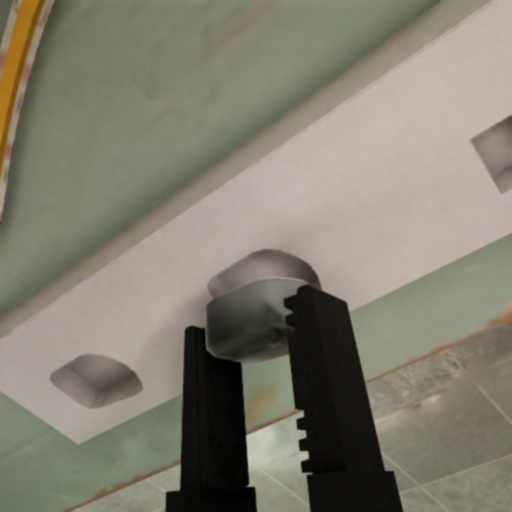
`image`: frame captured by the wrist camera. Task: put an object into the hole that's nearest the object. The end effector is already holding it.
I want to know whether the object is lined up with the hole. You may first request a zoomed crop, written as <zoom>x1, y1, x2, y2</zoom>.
<zoom>140, 170, 370, 400</zoom>
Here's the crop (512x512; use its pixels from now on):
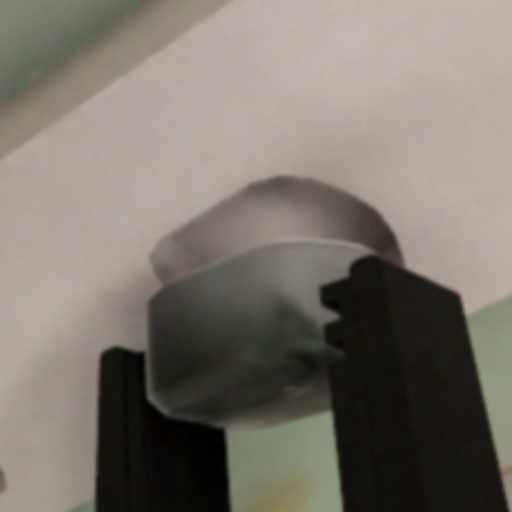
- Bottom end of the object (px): [278, 275]
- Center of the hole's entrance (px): [281, 264]
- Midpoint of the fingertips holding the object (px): [272, 330]
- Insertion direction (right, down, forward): [0.09, -0.58, 0.81]
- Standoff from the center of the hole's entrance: 6.4 mm
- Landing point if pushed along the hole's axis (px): [282, 241]

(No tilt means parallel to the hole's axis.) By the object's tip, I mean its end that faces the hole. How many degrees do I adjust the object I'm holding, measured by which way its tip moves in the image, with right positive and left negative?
11°

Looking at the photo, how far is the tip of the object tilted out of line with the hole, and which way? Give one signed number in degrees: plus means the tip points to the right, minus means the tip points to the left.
-11°

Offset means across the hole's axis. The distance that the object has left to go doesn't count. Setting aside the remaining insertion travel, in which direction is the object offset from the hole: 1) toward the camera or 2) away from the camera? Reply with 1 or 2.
1

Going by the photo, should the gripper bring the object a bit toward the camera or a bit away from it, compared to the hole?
A bit away from the camera, 3.6 mm.

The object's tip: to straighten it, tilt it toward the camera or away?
Away, by 28°.

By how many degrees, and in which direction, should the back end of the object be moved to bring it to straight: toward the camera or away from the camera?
28°, toward the camera
